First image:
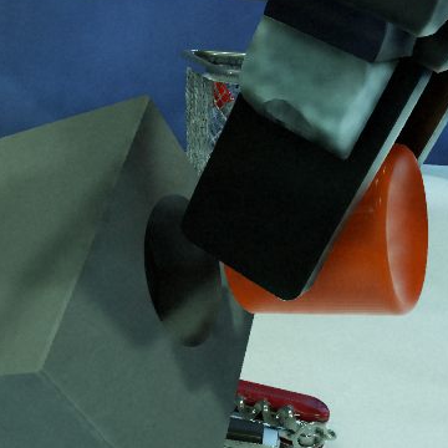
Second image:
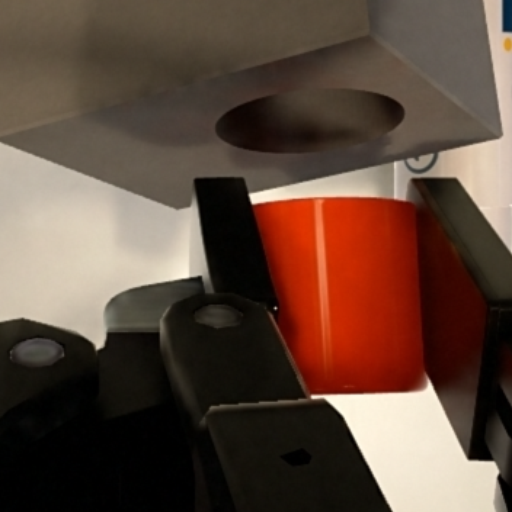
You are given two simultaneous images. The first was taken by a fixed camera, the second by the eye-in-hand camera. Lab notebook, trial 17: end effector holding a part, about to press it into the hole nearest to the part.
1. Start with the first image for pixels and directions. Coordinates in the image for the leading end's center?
[254, 234]
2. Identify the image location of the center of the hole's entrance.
[185, 269]
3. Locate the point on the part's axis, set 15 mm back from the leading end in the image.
[342, 231]
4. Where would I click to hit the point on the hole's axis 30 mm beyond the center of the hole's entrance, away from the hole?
[348, 245]
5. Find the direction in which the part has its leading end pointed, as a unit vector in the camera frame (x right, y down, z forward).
[-0.80, 0.01, 0.60]
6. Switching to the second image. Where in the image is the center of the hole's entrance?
[309, 123]
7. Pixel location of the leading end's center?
[321, 211]
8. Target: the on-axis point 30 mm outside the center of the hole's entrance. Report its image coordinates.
[327, 324]
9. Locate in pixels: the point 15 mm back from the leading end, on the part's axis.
[326, 318]
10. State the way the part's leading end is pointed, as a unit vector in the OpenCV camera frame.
[-0.03, -0.98, 0.21]
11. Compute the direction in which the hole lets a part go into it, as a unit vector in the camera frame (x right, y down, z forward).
[-0.06, -0.94, 0.34]
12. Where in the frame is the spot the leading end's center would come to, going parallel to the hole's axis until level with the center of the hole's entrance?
[312, 113]
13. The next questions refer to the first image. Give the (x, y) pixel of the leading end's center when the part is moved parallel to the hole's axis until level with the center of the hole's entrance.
[179, 247]
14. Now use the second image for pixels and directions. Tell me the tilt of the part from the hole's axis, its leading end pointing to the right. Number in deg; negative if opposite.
3
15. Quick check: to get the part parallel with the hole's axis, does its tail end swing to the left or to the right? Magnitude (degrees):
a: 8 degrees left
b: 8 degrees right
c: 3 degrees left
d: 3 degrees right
d
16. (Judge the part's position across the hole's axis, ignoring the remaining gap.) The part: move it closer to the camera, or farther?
Farther
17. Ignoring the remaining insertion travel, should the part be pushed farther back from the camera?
Yes.
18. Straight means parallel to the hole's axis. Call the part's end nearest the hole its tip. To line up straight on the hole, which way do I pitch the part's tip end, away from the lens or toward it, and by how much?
Away from the lens, 7°
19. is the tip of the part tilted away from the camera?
no
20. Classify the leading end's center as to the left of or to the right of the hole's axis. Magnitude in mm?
Right, 1 mm
